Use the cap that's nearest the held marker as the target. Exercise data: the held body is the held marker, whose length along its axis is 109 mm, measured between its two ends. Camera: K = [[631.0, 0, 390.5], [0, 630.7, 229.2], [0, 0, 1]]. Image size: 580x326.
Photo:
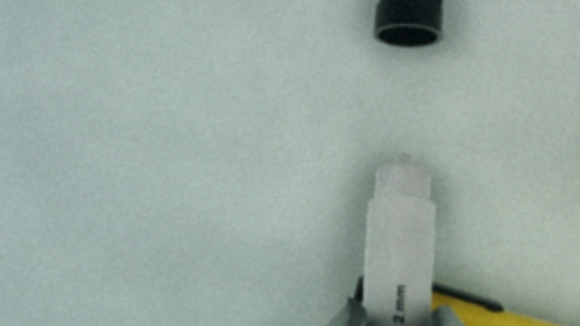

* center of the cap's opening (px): (407, 36)
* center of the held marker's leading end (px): (405, 153)
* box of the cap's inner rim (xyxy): [378, 26, 437, 46]
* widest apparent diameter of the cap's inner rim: 60 px
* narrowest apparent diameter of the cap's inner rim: 20 px
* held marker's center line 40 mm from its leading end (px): (397, 319)
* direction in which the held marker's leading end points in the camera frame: [0.05, -0.97, 0.25]
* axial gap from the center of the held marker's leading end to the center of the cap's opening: 26.7 mm
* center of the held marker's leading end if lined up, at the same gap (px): (403, 150)
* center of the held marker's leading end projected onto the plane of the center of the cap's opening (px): (409, 42)

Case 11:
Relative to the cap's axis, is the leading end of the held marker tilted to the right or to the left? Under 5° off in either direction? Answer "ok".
ok

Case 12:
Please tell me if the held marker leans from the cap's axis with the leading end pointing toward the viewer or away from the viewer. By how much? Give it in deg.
away, 13°

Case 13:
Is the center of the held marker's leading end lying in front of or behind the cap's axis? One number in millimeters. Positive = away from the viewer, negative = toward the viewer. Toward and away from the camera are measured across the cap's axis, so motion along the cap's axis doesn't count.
4.6

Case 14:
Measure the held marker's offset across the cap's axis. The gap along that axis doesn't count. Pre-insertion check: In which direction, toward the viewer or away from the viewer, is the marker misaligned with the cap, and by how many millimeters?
Away from the viewer, 4.6 mm
